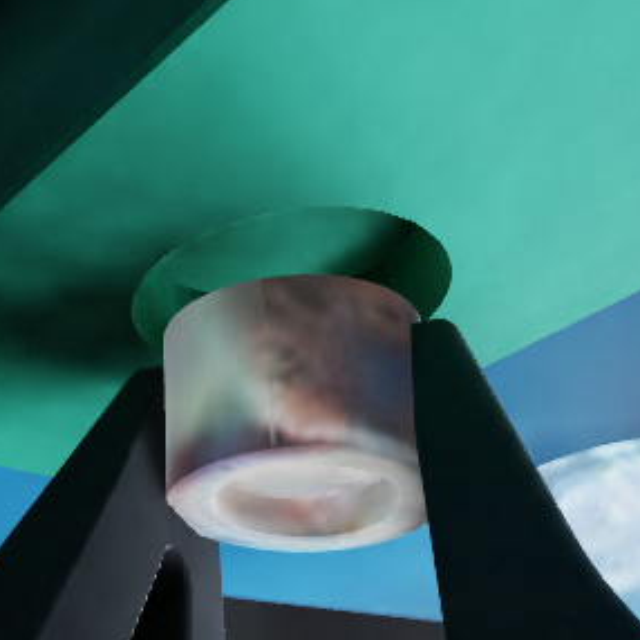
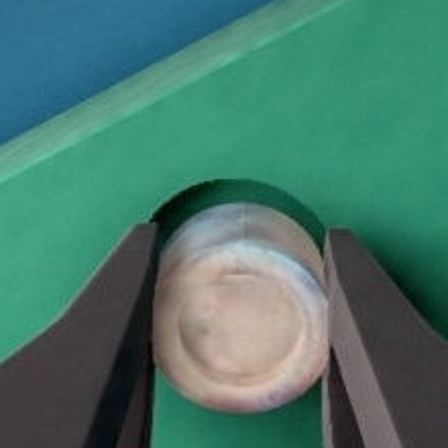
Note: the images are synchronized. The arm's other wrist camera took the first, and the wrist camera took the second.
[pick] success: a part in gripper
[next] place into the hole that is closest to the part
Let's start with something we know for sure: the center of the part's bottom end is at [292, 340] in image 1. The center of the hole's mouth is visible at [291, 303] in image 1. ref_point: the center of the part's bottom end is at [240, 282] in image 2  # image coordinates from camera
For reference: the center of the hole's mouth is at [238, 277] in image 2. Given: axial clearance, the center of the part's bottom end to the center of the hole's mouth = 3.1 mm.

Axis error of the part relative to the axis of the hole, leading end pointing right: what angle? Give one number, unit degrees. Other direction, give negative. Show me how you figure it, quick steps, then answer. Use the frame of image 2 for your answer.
Leading end at [240, 282]
10 mm back along its center line: [241, 318]
If it were straight, that would be at [234, 318]
The difference has a component of 6.7 px right
At about 8.28 px/mm, that's 6.7 / 8.28 = 0.8 mm
Its rear end leans asin(0.8 / 10) = 5° that way, so its leading end points left
Answer: -5
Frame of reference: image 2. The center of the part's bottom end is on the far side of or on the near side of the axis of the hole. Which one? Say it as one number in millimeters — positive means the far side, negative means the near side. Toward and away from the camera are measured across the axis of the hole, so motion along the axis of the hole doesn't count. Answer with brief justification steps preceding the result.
Image 2: leading end at [240, 282], hole at [238, 277]
Image 1: leading end at [292, 340], hole at [291, 303]
Let g be the gap along the axis, d the offset away from image 2's camera, and s the offset to the right in image 2
s ≈ 0.5 mm
In image 2 it looks 0.6 mm out along the axis: 0.42 g + 0.91 d = 0.6
In image 1 it looks 3.1 mm out along the axis: 0.86 g - 0.51 d = 3.1
Solving: g = 3.1 mm, d = -0.8 mm
Answer: -0.8
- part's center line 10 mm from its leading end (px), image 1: [299, 449]
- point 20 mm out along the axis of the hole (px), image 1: [327, 525]
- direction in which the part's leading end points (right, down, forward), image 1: [-0.03, -0.89, 0.46]
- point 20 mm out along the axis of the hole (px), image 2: [224, 351]
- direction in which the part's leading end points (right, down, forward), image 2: [-0.03, -0.21, 0.98]
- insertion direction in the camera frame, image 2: [0.06, -0.21, 0.98]
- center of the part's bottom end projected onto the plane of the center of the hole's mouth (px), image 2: [242, 272]
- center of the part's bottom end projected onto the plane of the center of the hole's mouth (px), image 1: [287, 309]
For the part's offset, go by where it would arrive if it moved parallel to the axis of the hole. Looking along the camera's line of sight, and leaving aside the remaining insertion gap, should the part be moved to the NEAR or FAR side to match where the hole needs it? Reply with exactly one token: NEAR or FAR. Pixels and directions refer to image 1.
NEAR
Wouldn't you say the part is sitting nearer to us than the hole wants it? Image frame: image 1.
No
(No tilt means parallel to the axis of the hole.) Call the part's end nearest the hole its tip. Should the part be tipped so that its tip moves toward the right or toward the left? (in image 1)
Its tip should move toward the left.
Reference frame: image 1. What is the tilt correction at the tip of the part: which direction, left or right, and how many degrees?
Left, 5°
